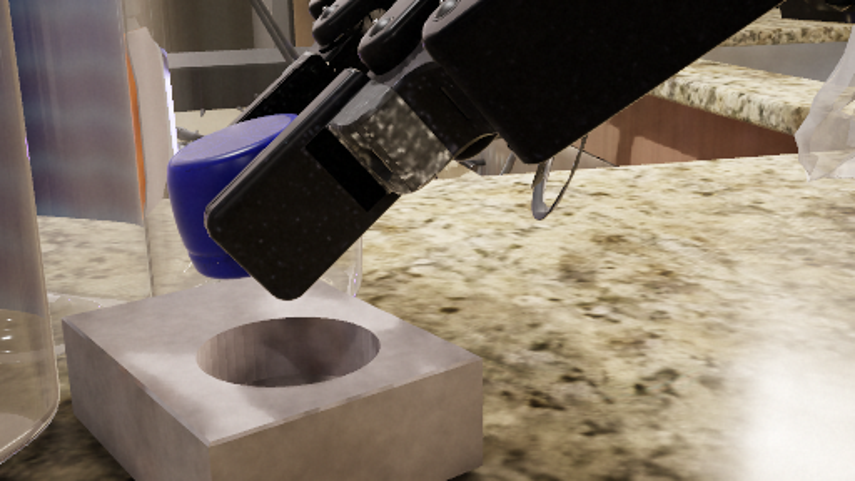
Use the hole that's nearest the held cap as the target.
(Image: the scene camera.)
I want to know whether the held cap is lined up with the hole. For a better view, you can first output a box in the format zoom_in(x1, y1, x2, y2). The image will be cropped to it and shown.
zoom_in(70, 60, 470, 460)
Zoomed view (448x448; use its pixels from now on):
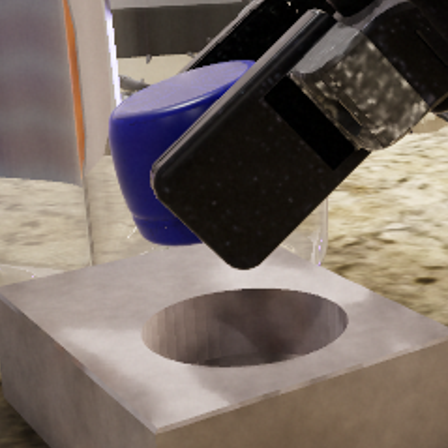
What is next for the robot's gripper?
Swing the held cap's rear end 16° right and 3° farther from the camera, pivoting on its bottom. Then slide it straight in.
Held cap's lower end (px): (228, 208)
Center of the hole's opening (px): (245, 324)
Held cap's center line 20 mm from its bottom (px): (187, 101)
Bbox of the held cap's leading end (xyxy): [144, 170, 312, 251]
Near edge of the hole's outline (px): (248, 366)
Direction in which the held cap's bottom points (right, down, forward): [0.28, 0.89, 0.35]
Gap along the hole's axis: 0.0218 m
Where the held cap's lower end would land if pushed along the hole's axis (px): (235, 326)
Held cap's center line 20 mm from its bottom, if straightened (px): (221, 93)
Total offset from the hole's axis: 0.0019 m
